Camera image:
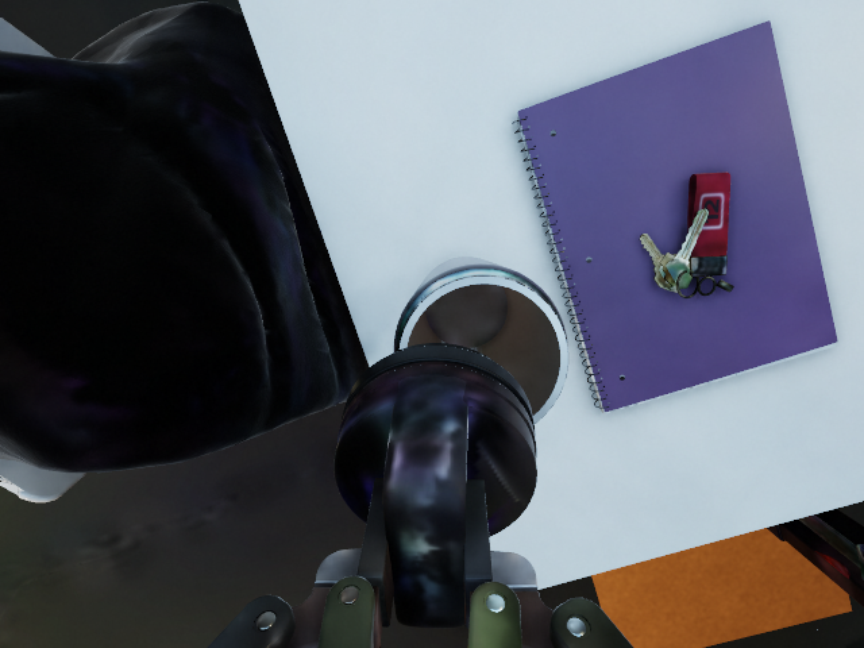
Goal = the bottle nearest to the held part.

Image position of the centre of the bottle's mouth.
[482, 360]

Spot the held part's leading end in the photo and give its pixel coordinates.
[438, 412]

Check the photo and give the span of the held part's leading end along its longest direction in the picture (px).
163 px

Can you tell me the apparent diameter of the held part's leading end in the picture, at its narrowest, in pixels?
128 px

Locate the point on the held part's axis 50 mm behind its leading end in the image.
[432, 508]

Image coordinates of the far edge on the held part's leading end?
[448, 471]

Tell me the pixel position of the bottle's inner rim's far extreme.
[489, 434]

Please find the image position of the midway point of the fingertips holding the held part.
[431, 500]

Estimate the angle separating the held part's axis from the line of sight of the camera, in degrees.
39 degrees

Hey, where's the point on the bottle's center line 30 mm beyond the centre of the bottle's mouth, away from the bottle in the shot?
[488, 378]

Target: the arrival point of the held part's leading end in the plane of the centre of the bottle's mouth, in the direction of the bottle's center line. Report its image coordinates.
[439, 400]

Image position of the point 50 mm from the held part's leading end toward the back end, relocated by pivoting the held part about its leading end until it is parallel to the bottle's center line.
[436, 465]

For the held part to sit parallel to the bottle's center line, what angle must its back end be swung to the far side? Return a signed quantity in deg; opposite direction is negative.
-19

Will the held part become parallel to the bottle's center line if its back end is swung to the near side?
yes

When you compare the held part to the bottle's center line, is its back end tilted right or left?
left

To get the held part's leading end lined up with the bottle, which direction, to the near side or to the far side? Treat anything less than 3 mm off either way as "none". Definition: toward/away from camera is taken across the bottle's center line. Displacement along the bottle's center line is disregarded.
near side
